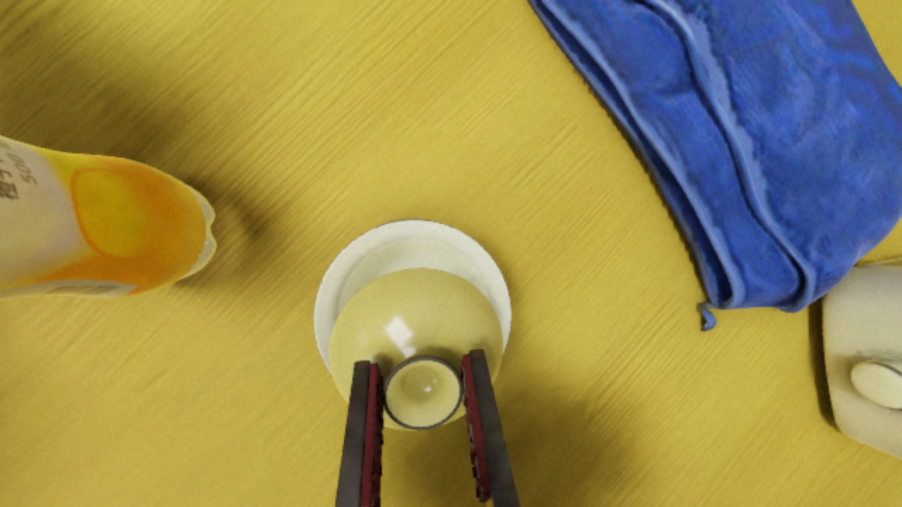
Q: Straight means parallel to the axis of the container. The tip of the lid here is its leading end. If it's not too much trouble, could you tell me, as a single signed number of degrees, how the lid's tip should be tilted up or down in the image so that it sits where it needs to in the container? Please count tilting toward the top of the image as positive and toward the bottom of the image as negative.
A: -9°
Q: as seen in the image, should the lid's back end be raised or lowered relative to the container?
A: it should be raised.
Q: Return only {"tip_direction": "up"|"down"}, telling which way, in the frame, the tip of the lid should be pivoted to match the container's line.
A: {"tip_direction": "down"}
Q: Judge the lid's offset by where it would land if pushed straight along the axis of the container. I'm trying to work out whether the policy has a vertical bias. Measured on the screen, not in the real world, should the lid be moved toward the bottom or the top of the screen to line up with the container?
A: Top
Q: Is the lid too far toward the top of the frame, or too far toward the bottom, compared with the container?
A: Too far toward the bottom
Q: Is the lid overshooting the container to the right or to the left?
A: right
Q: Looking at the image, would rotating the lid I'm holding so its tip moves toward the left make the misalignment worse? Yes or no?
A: Yes
